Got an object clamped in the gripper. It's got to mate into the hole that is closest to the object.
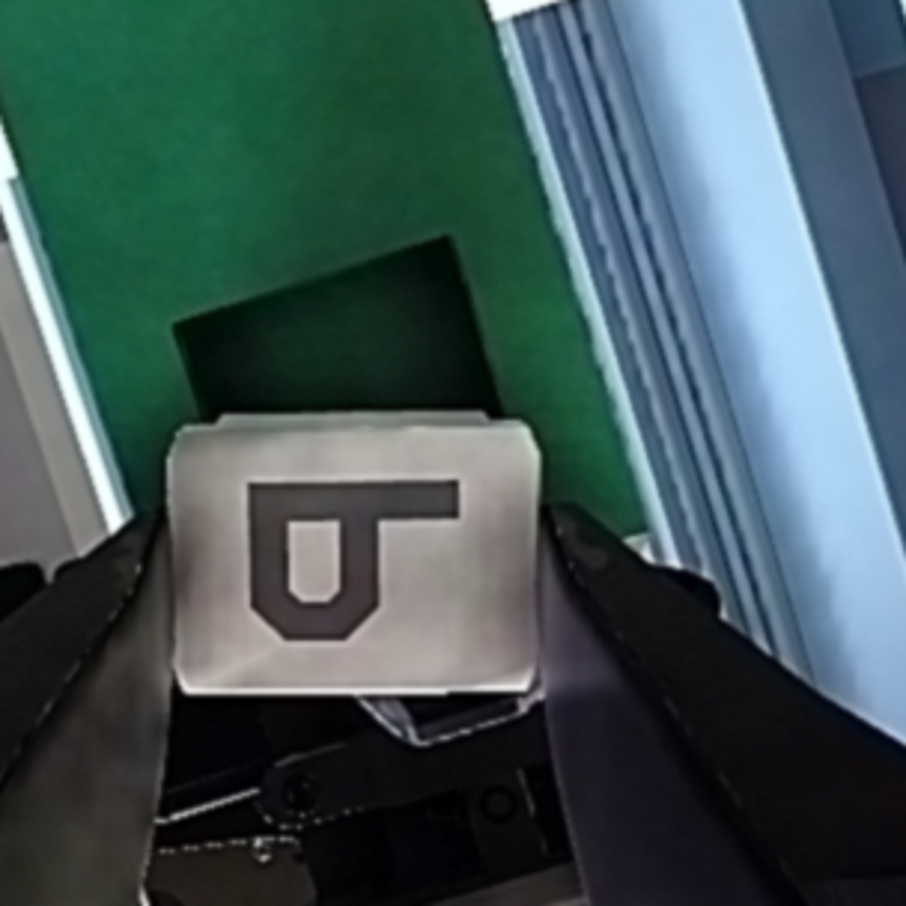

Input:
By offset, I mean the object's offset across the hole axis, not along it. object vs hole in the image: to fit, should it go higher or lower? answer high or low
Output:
high
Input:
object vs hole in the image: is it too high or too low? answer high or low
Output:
low
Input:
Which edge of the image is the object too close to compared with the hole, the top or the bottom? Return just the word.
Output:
bottom
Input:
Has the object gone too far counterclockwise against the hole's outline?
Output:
No
